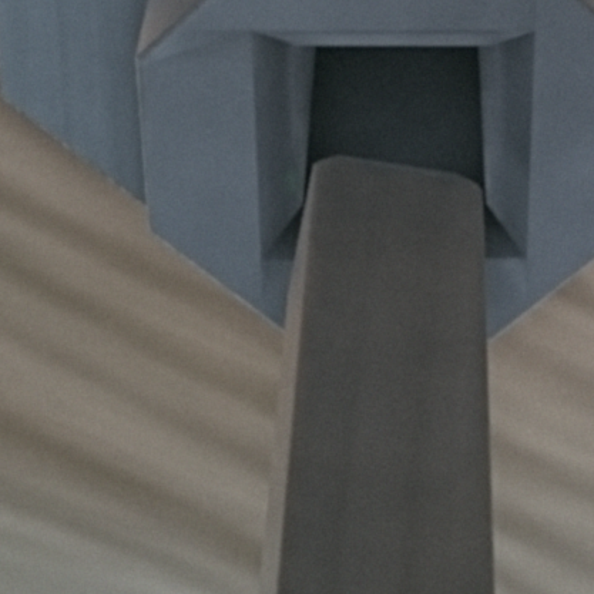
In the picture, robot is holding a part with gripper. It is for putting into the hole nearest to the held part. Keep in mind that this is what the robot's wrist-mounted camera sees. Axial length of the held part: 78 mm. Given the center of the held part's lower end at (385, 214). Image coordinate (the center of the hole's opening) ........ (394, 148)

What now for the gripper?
Turn the part 10.6 deg counterclockwise, as seen from its back end. Then slide it straight in.
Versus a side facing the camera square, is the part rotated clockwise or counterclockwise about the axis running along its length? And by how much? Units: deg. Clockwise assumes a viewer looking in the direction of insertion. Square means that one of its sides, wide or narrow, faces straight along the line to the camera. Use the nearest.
clockwise, 8.6 deg
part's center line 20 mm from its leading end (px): (374, 523)
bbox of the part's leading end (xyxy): [295, 138, 477, 285]
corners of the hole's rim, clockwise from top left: (264, 40), (522, 40), (515, 248), (272, 250)
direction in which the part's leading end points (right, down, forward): [-0.07, -0.52, 0.85]
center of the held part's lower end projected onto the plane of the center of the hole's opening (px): (386, 151)
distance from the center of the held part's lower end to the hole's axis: 0.4 mm
